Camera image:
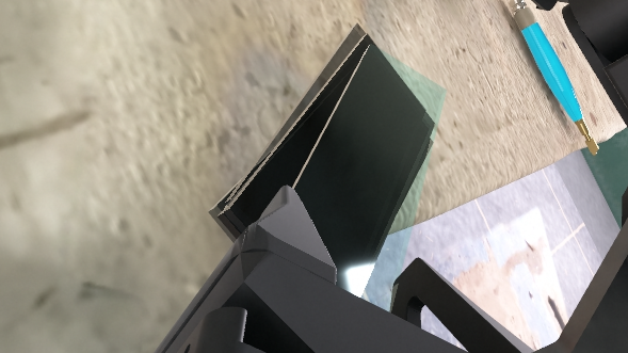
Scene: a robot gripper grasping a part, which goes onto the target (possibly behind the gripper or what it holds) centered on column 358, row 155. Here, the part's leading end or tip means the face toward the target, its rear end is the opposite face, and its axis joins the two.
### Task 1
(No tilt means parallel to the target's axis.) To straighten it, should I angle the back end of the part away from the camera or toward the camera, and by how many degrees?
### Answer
Away from the camera, 3 degrees

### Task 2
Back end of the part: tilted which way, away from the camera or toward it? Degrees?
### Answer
Toward the camera, 3°

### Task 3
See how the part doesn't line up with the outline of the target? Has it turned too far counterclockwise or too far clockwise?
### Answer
counterclockwise

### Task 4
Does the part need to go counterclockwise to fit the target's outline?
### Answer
No

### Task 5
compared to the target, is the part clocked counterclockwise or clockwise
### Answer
counterclockwise

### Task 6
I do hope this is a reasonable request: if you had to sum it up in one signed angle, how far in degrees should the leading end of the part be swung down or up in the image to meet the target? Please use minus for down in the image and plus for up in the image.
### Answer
+14°

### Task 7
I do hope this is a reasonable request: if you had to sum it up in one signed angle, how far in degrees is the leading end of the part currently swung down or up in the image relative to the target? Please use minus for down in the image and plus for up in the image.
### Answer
-14°

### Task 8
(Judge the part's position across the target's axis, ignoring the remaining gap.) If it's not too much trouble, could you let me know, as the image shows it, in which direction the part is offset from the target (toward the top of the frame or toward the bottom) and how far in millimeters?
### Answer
Toward the bottom of the frame, 1.4 mm

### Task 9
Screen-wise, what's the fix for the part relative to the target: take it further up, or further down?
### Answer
Take it further up on the screen.

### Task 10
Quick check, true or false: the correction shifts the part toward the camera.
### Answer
False
